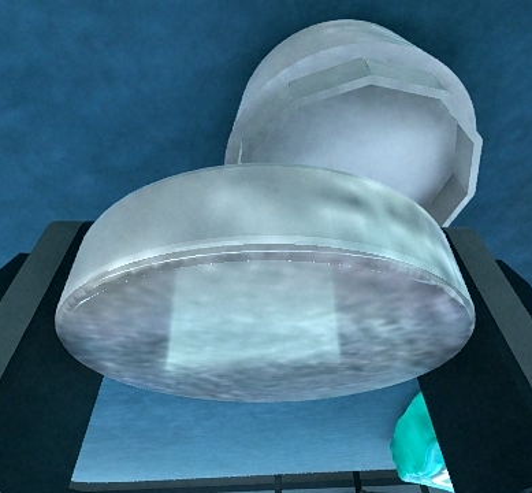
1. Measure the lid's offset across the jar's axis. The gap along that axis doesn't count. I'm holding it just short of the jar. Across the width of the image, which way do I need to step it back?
To the right.

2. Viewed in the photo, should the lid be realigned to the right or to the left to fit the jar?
Right

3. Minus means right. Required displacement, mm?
-18.4 mm

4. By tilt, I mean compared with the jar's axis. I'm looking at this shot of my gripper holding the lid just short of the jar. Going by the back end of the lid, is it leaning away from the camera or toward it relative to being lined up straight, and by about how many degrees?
Away from the camera, 6.7°

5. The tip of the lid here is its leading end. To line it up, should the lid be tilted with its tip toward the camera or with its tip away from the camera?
Tilt it 6.7° with its tip away from the camera.

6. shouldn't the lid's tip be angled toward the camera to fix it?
no
